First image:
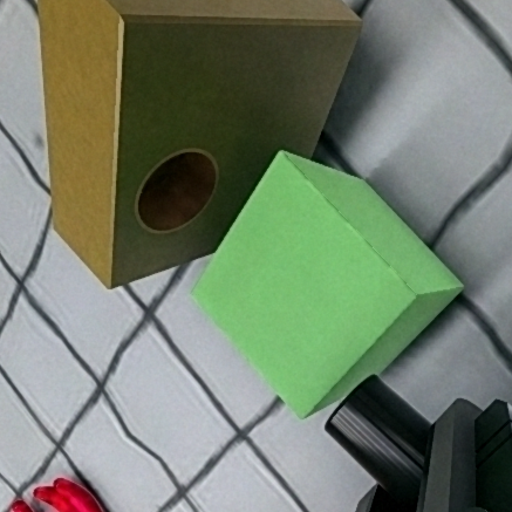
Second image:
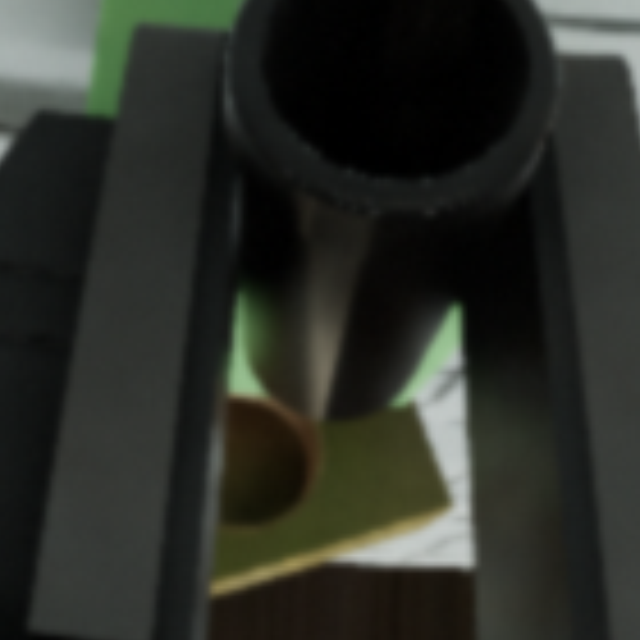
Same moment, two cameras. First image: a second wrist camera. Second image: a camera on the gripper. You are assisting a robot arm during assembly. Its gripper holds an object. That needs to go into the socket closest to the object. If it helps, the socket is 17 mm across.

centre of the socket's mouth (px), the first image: (178, 193)
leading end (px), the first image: (348, 400)
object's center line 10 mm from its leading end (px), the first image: (389, 438)
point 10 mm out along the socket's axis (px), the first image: (213, 231)
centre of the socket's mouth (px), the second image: (240, 450)
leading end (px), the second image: (332, 337)
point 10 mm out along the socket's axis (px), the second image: (247, 433)
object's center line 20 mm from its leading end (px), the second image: (354, 240)
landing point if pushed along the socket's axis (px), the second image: (271, 457)
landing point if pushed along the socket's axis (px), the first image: (169, 208)

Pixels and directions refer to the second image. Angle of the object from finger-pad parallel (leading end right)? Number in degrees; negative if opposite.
0

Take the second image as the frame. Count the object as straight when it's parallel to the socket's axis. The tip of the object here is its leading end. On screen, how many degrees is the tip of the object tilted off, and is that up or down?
2°, down

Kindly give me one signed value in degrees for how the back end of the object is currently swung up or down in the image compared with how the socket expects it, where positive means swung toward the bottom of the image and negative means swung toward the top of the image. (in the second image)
-2°
